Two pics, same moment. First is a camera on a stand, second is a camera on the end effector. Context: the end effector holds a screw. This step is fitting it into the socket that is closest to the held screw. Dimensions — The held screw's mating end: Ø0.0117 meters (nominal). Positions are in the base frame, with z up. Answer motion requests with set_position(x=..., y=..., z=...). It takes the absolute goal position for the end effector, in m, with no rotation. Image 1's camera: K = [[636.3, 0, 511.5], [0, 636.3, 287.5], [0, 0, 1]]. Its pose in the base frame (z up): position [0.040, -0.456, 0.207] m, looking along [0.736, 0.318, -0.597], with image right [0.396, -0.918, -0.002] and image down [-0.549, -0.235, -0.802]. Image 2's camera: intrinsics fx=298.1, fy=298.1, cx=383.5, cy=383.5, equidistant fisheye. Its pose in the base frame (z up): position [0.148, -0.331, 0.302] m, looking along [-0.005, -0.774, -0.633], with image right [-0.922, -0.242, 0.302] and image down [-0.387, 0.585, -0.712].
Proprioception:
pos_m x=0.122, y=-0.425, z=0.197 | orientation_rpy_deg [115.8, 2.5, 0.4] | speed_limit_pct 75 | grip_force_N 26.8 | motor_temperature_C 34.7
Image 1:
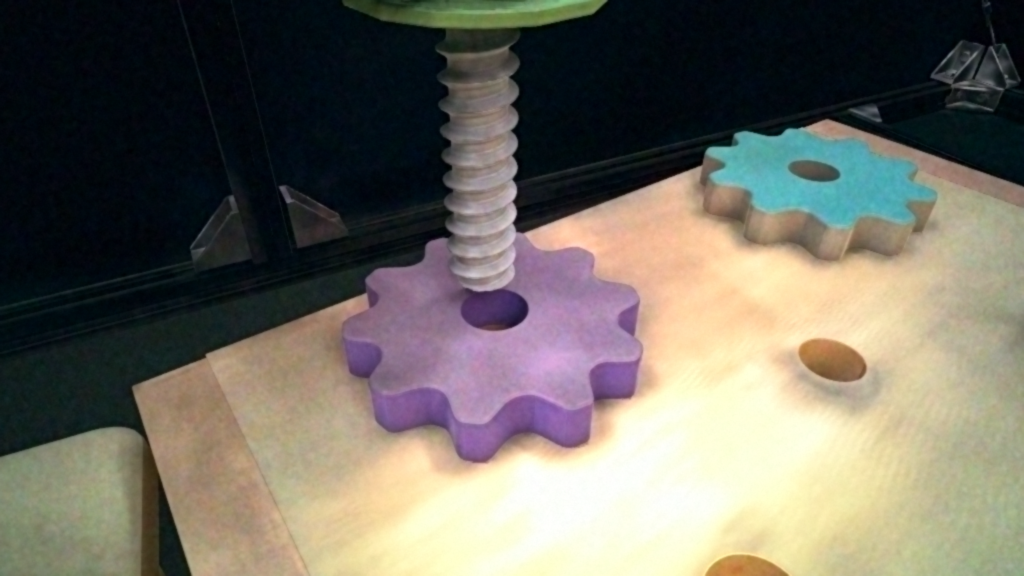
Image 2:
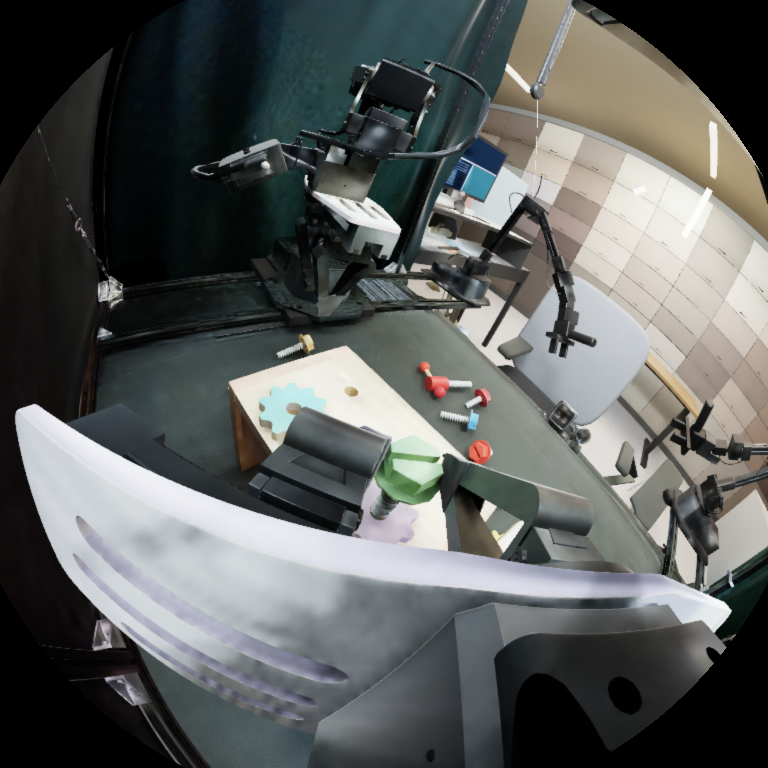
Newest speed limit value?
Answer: 75%
